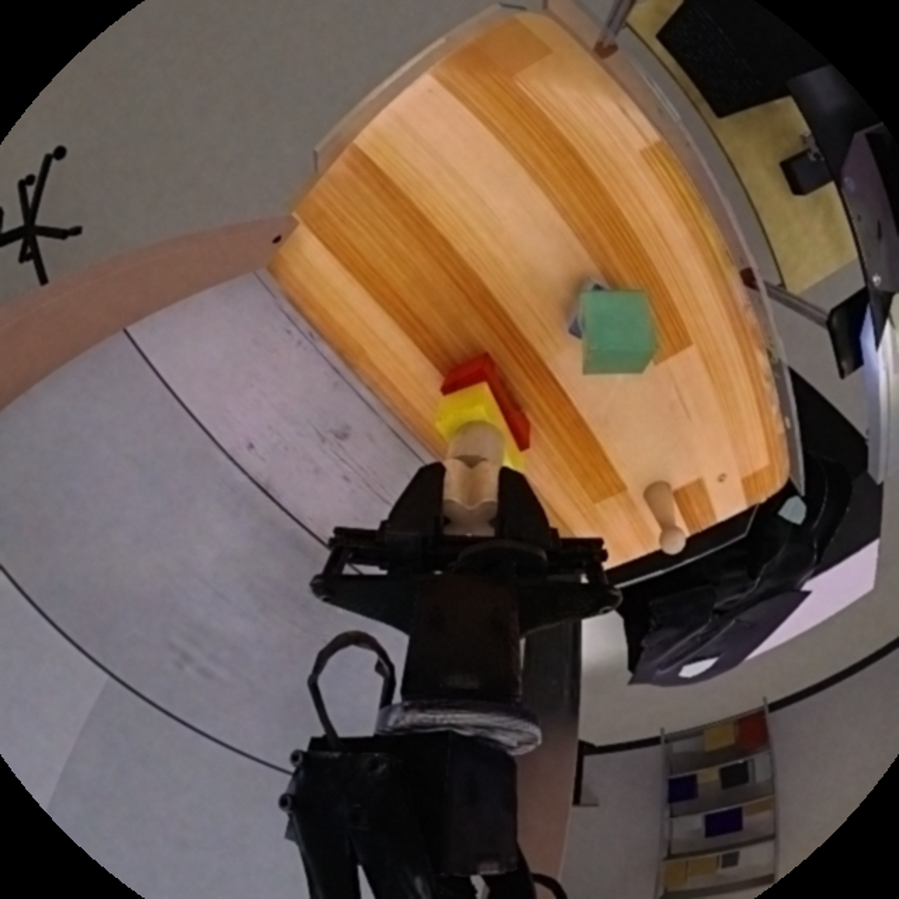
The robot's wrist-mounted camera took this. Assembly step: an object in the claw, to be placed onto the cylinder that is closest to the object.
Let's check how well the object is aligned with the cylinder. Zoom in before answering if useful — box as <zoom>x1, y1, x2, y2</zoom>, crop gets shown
<zoom>380, 410, 530, 560</zoom>
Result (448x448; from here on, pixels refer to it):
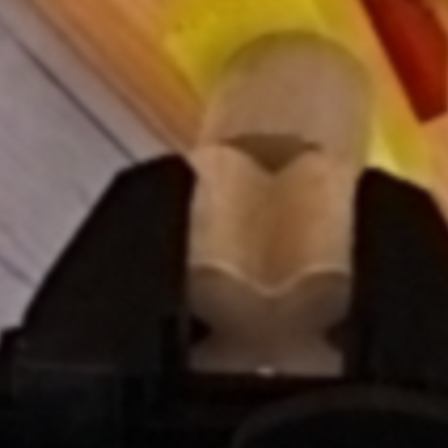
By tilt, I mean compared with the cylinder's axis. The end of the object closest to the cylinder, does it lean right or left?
It leans left.
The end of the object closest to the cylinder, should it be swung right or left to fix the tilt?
It should be swung right.
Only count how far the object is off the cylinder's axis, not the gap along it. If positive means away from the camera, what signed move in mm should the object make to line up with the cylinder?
+1.7 mm
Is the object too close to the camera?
Yes.
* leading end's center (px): (271, 212)
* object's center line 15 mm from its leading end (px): (268, 282)
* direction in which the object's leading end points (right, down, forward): [0.07, -0.60, 0.80]
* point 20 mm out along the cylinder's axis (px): (252, 292)
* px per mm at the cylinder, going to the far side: 4.8
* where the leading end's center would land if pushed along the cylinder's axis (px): (275, 195)
